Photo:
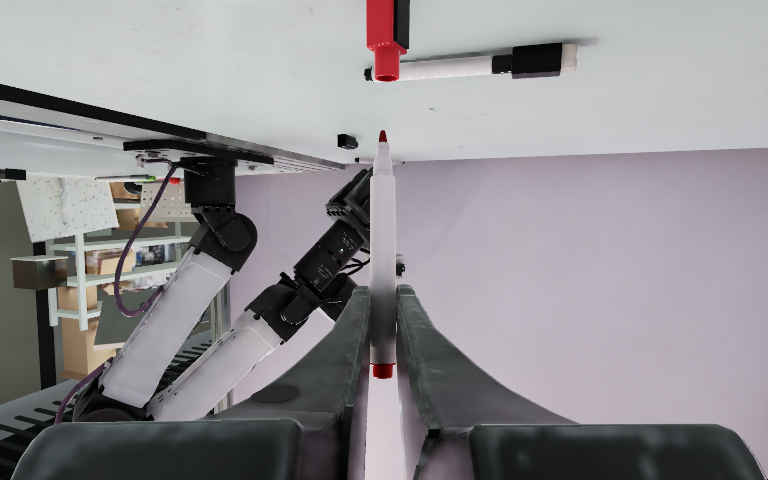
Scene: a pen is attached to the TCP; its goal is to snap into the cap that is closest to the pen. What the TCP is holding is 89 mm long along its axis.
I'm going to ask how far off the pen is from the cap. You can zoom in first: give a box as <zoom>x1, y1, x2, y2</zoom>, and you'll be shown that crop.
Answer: <zoom>280, 40, 460, 220</zoom>
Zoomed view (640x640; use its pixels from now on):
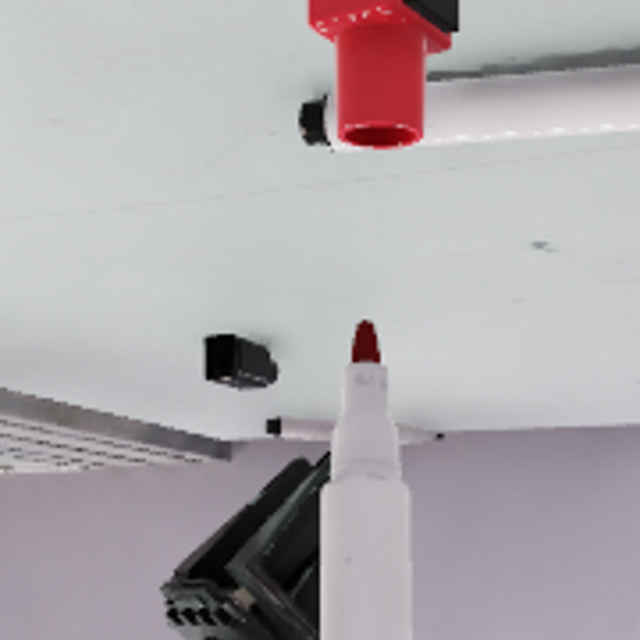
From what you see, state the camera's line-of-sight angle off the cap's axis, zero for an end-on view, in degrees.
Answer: 73.3
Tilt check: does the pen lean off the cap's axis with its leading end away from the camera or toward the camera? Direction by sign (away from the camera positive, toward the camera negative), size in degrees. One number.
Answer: +12.6
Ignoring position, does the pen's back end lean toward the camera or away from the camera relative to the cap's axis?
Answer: toward
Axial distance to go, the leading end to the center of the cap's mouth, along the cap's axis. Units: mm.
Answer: 19 mm
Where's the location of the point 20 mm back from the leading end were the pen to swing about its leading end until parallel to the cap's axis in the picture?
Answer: (365, 513)
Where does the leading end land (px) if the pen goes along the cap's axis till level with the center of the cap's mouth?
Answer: (366, 136)
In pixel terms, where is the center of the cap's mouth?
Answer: (380, 136)
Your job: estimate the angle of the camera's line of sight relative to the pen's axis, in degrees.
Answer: 67.1
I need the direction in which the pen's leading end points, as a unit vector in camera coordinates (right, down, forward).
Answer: [0.00, -0.99, 0.15]
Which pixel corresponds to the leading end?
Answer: (365, 322)
